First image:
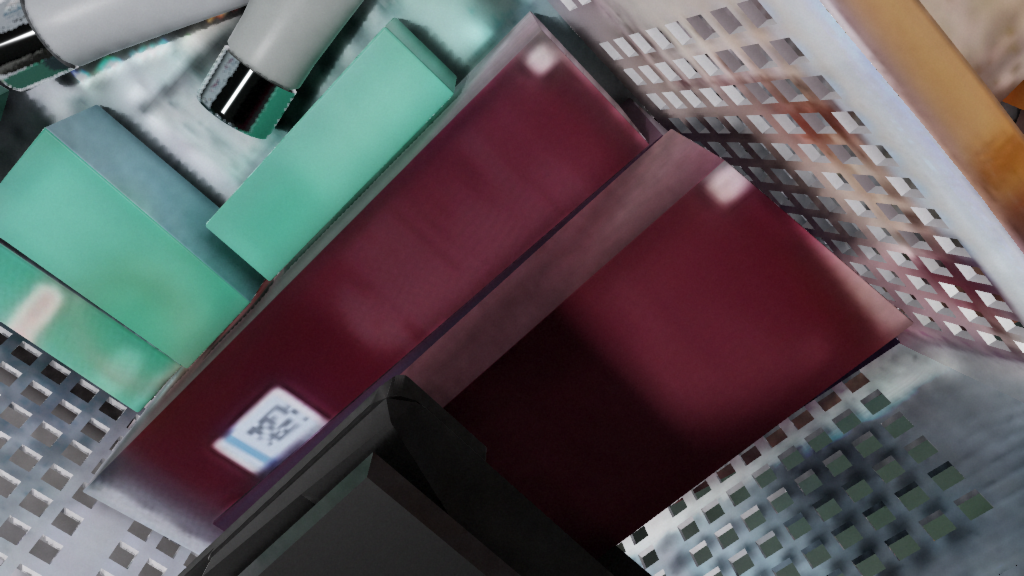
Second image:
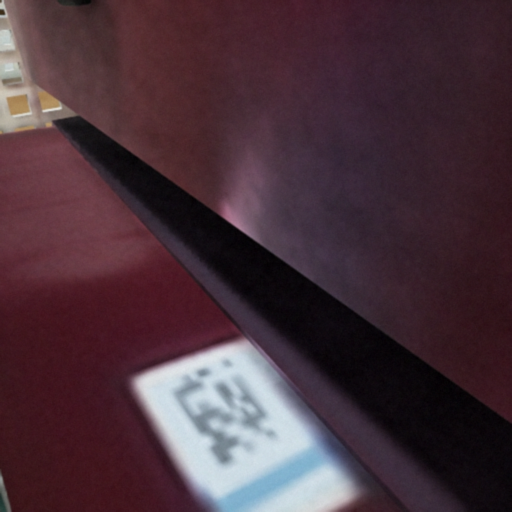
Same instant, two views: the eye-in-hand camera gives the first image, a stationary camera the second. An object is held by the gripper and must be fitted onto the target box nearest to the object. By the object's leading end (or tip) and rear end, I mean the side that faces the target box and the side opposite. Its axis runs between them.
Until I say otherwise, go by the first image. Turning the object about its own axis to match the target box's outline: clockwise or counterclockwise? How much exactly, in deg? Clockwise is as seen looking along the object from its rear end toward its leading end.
clockwise, 0.6°

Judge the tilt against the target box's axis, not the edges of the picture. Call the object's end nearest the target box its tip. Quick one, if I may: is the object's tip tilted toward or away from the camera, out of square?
Away

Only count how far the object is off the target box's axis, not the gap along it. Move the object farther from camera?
Yes

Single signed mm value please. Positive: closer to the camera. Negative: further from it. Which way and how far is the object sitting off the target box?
5

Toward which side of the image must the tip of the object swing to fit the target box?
Left

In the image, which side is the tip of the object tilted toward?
Right
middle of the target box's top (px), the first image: (477, 396)
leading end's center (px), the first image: (475, 424)
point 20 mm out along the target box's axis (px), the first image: (477, 431)
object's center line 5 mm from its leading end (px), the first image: (475, 432)
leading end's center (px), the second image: (232, 114)
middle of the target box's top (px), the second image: (254, 206)
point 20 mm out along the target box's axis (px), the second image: (254, 130)
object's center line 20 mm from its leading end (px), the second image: (219, 26)
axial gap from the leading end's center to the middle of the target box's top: 23 mm
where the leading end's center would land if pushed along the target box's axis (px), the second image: (233, 204)
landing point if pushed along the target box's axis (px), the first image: (476, 382)

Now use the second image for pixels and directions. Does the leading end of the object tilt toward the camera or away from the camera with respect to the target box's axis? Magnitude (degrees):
away, 0.4°

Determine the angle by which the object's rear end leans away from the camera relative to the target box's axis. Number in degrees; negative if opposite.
-0.4

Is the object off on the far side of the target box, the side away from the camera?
Yes

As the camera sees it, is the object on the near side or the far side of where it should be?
the far side
